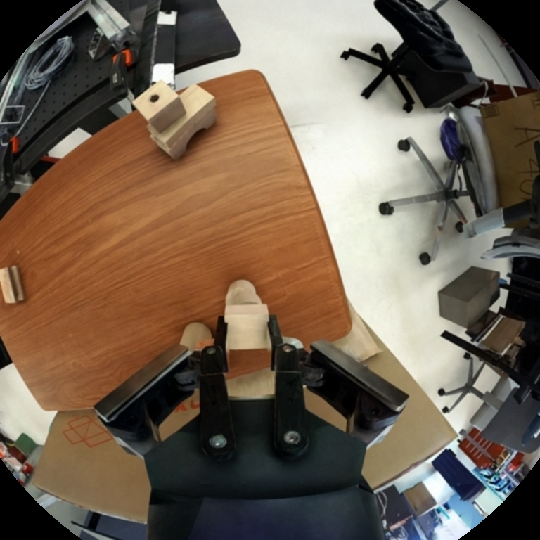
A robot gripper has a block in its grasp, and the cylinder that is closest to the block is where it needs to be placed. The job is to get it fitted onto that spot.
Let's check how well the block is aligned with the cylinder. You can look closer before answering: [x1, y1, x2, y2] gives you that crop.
[180, 270, 280, 370]
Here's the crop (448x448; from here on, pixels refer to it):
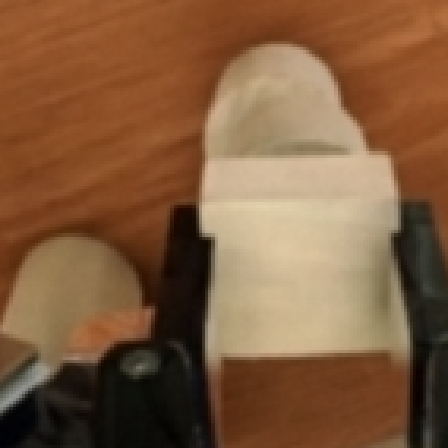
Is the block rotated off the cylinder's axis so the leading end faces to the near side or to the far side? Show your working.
Leading end at (301,232)
10 mm back along its center line: (302,265)
If it were straight, that would be at (302,256)
The difference has a component of 9.4 px to the far side
At about 5.81 px/mm, that's 9.4 / 5.81 = 1.6 mm
Its back end leans asin(1.6 / 10) = 9° that way, so its leading end points to the near side
=> Near side
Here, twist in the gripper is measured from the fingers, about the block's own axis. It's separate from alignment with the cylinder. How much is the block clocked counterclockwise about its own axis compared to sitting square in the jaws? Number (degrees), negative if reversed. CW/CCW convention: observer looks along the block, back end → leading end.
2
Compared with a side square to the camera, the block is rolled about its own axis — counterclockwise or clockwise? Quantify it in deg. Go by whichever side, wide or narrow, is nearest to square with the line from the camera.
Counterclockwise, 1 deg
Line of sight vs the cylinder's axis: 21 deg
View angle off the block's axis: 31 deg
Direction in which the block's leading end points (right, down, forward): [-0.11, -0.31, 0.94]
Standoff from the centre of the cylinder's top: 7.5 mm
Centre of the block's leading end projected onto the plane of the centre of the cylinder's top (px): (300,216)
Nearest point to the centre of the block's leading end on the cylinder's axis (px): (300,232)
